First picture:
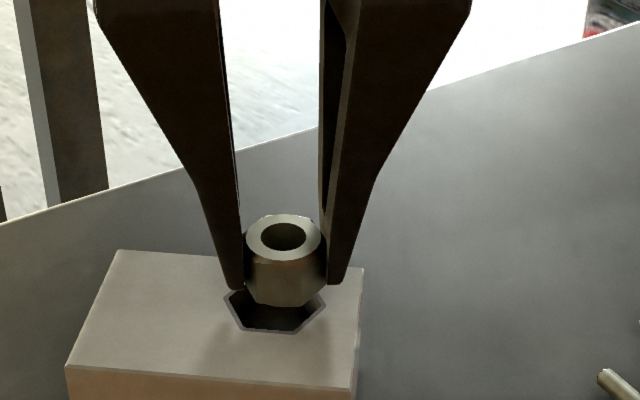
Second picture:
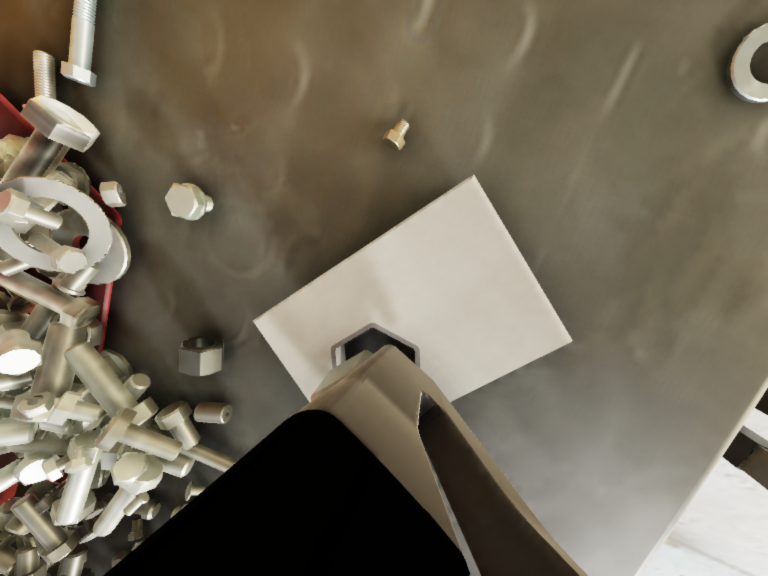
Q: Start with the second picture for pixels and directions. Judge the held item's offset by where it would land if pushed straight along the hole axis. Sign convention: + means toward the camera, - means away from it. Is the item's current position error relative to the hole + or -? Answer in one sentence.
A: The error is -.
